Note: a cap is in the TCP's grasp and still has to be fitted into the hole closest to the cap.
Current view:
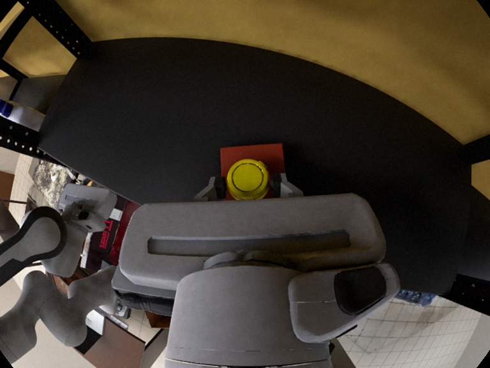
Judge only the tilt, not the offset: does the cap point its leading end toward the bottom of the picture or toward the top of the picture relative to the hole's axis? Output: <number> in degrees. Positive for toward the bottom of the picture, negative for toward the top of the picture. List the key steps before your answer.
Leading end at (249, 182)
10 mm back along its center line: (248, 179)
If it were straight, that would be at (249, 180)
The difference has a component of 1.9 px toward the top of the picture
At about 0.98 px/mm, that's 1.9 / 0.98 = 1.9 mm
Its tail end leans asin(1.9 / 10) = 11° that way, so its leading end points toward the bottom of the picture
So: 11
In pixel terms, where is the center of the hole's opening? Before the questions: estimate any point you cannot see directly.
(251, 183)
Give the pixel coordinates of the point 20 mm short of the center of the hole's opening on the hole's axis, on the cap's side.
(251, 180)
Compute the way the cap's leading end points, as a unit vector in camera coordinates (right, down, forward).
[0.07, 0.34, 0.94]
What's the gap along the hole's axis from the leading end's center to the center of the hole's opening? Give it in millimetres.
Unclear when looking along the axis: probably 1 to 25 mm. A side view would settle it.
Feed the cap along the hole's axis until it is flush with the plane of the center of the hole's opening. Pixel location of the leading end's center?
(249, 184)
